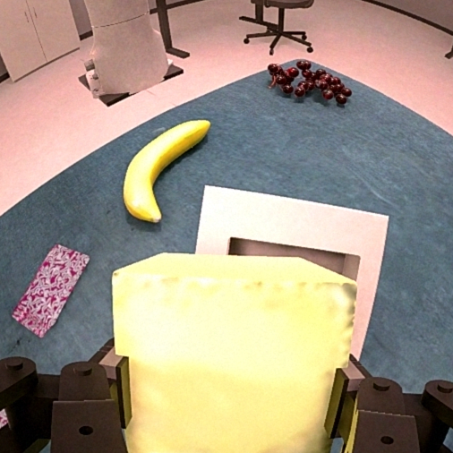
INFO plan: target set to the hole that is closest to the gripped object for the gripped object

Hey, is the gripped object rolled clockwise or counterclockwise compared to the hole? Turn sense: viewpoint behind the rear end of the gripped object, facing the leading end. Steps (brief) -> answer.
Across its leading end, its midline runs from (160, 319) to (296, 324)
Matched to the hole, that would run from (160, 312) to (295, 331)
So it's rolled about 6° counterclockwise
Answer: Counterclockwise
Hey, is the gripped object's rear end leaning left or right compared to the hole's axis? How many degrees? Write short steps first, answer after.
Leading end at (228, 323)
50 mm back along its center line: (229, 366)
If it were straight, that would be at (221, 369)
The difference has a component of 8.4 px right
At about 2.81 px/mm, that's 8.4 / 2.81 = 3.0 mm
Its rear end leans asin(3.0 / 50) = 3° that way, so its leading end points left
Answer: 3° right
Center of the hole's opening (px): (285, 312)
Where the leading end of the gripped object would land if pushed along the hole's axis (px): (229, 318)
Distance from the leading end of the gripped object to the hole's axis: 30.2 mm
